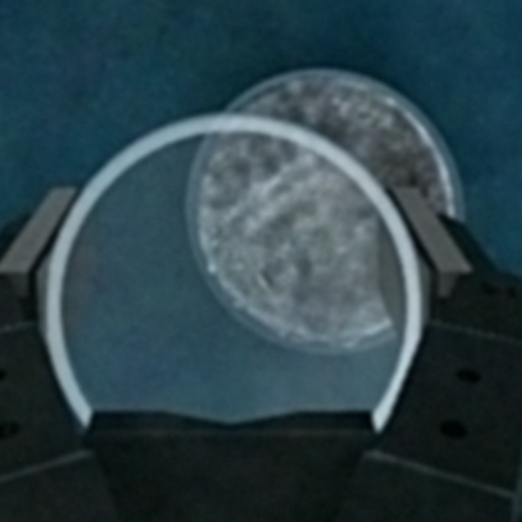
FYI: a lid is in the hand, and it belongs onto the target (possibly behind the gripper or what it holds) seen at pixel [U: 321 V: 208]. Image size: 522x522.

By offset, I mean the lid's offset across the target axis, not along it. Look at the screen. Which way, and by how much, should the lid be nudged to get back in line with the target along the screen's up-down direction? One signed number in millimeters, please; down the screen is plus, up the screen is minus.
-9 mm
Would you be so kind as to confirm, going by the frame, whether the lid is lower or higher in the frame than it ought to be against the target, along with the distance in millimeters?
Lower, 9 mm
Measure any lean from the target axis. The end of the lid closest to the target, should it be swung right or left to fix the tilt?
It should be swung right.
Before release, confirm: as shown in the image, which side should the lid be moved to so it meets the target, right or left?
Right
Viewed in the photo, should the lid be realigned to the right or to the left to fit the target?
Right
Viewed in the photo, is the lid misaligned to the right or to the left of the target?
Left
